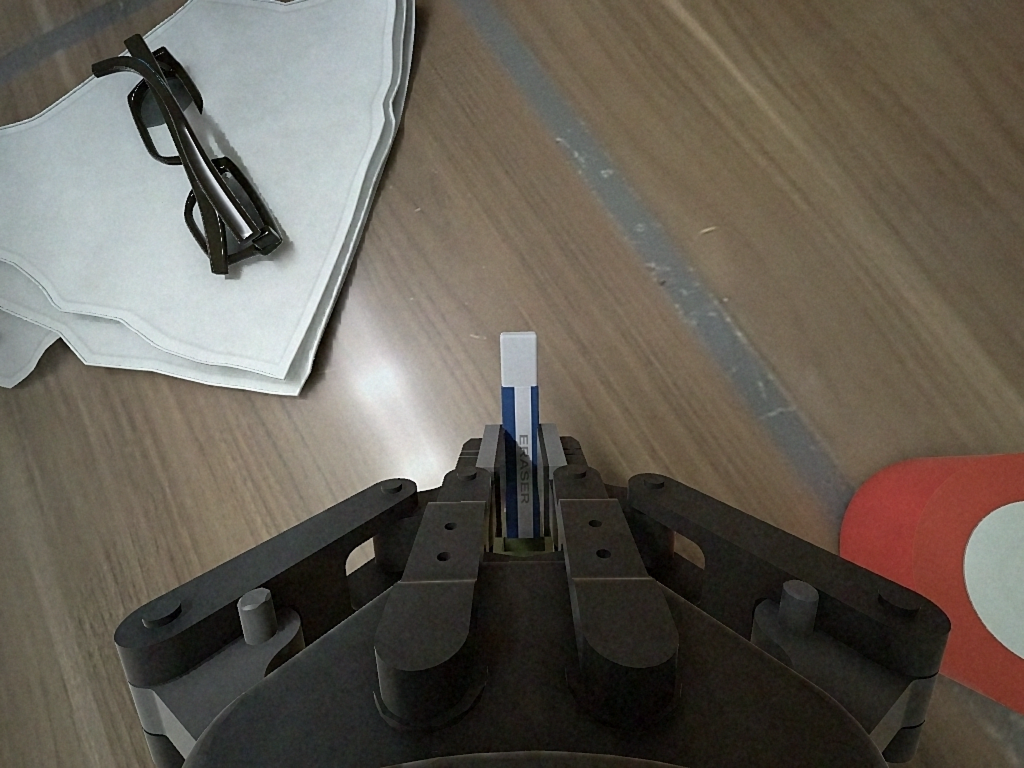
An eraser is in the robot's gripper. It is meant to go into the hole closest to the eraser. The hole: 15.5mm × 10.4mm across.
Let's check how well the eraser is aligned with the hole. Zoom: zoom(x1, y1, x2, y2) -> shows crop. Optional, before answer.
zoom(450, 440, 610, 600)
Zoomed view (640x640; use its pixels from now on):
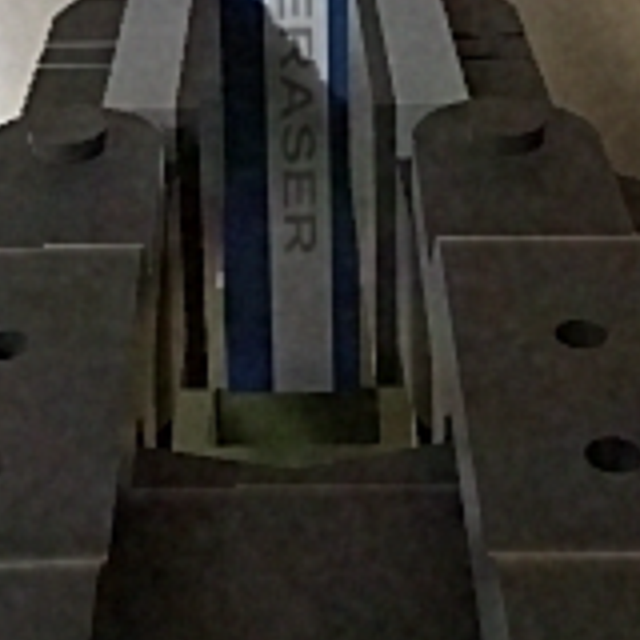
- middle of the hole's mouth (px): (294, 415)
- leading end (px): (292, 371)
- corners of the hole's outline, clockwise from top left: (214, 387), (379, 386), (380, 445), (204, 446)
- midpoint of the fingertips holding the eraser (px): (286, 71)
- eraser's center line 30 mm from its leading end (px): (285, 77)
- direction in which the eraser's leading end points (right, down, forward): [0.03, 0.96, 0.27]
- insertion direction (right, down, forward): [0.04, 0.99, 0.16]
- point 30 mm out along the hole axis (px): (280, 98)
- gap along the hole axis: 0.18 cm
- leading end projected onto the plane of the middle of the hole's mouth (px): (293, 389)
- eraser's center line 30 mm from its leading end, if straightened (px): (279, 62)

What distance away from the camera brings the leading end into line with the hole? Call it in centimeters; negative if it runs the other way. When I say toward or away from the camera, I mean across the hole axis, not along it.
-0.48

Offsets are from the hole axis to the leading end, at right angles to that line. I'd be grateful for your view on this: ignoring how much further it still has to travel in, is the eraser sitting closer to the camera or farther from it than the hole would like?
farther

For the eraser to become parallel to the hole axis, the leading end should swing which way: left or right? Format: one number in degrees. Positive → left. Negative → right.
-1.0

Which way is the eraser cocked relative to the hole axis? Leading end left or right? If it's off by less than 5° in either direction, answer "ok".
ok

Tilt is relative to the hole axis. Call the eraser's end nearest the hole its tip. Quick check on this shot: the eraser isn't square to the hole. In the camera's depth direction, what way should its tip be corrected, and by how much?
Toward the camera, 6.8°

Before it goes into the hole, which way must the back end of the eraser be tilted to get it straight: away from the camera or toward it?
The back end must be tilted 6.8° away from the camera.
